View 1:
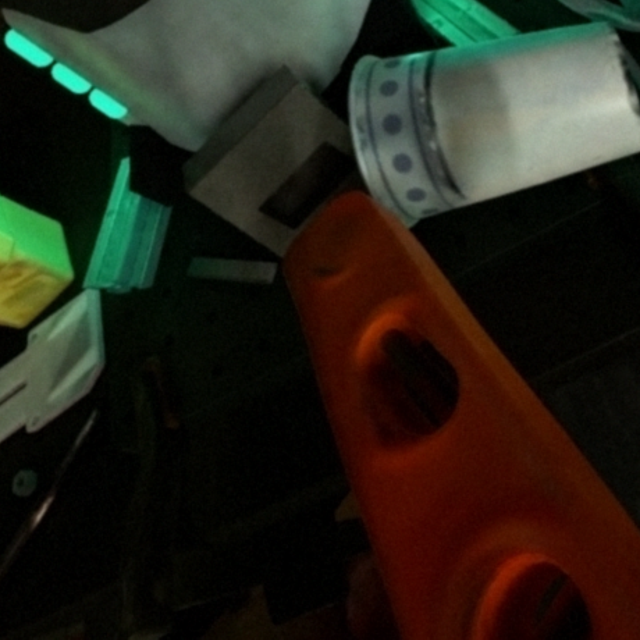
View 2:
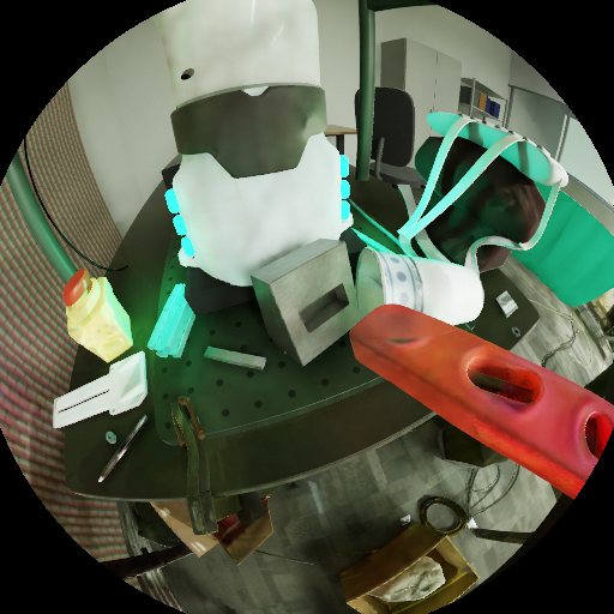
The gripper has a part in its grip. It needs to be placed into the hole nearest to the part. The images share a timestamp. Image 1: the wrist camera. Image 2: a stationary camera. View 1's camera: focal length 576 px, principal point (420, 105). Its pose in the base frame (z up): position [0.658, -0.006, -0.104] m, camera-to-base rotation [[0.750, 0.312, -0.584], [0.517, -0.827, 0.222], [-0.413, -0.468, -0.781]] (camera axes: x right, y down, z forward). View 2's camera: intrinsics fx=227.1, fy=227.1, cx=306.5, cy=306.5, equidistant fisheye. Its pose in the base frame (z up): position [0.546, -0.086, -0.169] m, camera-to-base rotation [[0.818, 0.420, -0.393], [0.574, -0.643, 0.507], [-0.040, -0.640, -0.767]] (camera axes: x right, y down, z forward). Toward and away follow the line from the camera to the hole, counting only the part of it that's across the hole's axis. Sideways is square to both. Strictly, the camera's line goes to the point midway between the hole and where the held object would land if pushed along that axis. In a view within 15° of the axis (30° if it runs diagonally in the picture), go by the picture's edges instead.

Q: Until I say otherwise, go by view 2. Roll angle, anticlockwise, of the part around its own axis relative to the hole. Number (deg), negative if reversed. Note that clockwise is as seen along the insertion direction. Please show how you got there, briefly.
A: Across its leading end, its midline runs from (351, 339) to (382, 314)
Matched to the hole, that would run from (351, 339) to (382, 313)
So it's rolled about 2° clockwise
=> -2
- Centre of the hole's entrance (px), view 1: (309, 186)
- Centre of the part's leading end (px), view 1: (333, 227)
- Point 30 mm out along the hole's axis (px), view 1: (329, 222)
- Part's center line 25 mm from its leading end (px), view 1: (354, 268)
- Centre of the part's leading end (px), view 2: (367, 326)
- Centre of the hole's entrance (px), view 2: (326, 307)
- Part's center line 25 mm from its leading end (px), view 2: (405, 345)
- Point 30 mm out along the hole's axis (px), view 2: (360, 324)
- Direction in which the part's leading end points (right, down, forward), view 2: [-0.58, -0.33, 0.75]
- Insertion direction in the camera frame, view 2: [-0.59, -0.30, 0.75]
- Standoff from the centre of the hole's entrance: 34.9 mm
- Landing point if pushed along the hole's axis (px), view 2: (326, 306)
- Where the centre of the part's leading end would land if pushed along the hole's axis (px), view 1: (309, 184)
